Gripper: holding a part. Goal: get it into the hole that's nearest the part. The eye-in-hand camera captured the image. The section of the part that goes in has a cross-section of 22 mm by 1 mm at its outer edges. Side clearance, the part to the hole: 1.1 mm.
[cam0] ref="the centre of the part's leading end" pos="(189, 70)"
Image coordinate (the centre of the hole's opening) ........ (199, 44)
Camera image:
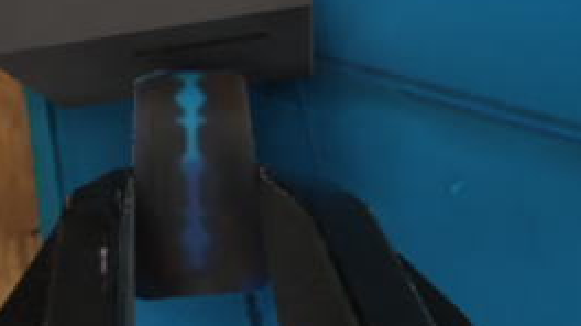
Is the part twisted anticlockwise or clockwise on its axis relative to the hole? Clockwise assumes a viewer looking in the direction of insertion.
Clockwise
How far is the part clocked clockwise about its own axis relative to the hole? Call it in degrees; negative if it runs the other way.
14
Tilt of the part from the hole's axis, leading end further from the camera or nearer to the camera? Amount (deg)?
Further, 9 degrees
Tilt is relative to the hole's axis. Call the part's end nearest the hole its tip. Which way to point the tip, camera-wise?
Toward the camera.
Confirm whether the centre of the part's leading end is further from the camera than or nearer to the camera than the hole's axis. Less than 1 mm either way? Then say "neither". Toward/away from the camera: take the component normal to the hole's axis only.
Further
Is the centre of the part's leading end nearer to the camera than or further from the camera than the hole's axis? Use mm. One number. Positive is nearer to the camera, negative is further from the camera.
-5.0
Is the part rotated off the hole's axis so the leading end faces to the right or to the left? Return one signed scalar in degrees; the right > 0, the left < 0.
3
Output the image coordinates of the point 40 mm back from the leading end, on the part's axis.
(197, 293)
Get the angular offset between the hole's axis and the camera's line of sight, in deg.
70 degrees
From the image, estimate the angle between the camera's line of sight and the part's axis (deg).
63 degrees
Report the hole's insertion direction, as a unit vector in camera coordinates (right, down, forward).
[-0.06, -0.96, 0.28]
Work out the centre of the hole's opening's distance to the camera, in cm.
11.7 cm
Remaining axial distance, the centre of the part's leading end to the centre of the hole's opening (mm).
3.1 mm
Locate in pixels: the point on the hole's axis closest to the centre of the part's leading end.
(200, 61)
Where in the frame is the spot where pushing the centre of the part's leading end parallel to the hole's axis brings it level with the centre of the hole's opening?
(188, 55)
